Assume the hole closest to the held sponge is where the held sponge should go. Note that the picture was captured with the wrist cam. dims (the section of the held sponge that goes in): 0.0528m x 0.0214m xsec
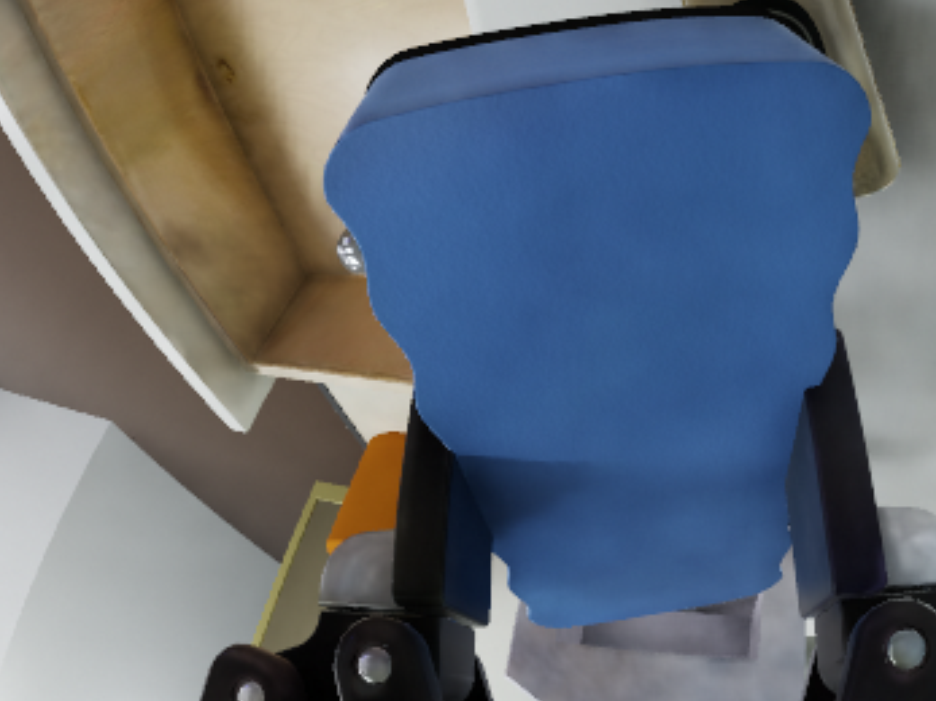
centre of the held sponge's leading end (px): (652, 570)
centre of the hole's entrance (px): (659, 612)
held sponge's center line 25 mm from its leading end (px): (644, 508)
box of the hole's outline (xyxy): [554, 565, 763, 659]
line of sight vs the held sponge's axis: 27.2°
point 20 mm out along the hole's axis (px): (656, 588)
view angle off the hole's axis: 16.6°
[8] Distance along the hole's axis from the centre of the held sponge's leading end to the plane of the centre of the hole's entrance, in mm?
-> Unclear at this size: roughly 22 to 40 mm. A closer look would settle it.
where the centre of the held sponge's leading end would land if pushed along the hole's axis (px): (659, 612)
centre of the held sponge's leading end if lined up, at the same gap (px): (653, 569)
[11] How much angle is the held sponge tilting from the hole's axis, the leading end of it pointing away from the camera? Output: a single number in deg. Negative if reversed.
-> -6.7
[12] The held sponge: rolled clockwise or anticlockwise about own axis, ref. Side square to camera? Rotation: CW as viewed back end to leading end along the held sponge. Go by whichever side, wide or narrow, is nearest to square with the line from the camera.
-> anticlockwise
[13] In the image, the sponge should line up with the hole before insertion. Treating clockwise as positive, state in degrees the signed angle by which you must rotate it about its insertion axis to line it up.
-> +15.7°
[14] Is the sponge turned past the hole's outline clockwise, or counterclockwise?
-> counterclockwise
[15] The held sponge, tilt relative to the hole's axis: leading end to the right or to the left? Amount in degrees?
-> 1.1° left
